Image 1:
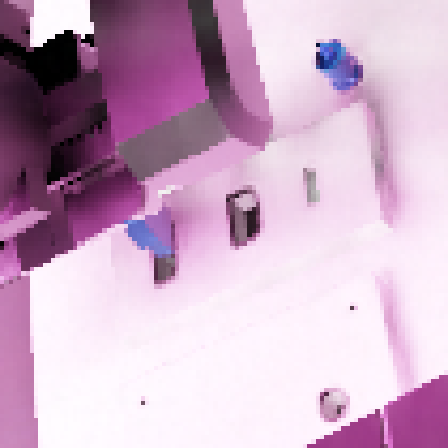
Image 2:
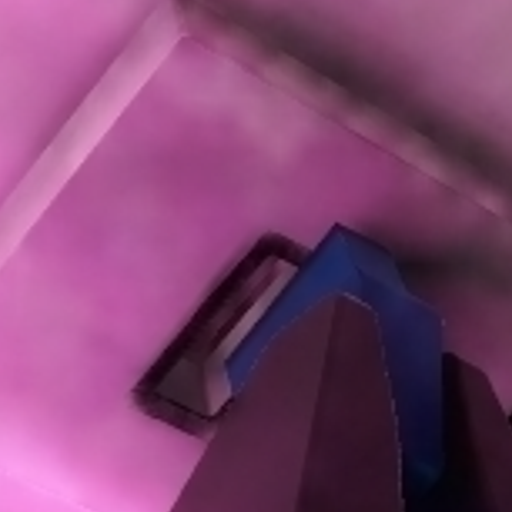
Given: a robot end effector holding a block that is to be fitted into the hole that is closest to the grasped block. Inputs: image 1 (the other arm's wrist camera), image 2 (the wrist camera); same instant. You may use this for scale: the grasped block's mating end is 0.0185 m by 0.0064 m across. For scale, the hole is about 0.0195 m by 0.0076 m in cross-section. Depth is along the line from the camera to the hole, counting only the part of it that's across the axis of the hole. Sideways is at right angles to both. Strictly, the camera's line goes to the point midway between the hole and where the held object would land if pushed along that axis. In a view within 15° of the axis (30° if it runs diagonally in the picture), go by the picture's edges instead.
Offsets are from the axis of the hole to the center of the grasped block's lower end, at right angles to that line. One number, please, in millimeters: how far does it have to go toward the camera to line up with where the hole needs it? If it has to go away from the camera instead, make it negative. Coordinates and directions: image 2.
-2.8 mm
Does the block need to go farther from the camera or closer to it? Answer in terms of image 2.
Farther from the camera, by 2.8 mm.
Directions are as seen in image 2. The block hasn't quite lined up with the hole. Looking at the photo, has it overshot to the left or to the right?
It has overshot to the right.
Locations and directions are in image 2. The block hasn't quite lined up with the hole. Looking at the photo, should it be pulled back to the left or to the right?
It should be pulled back to the left.
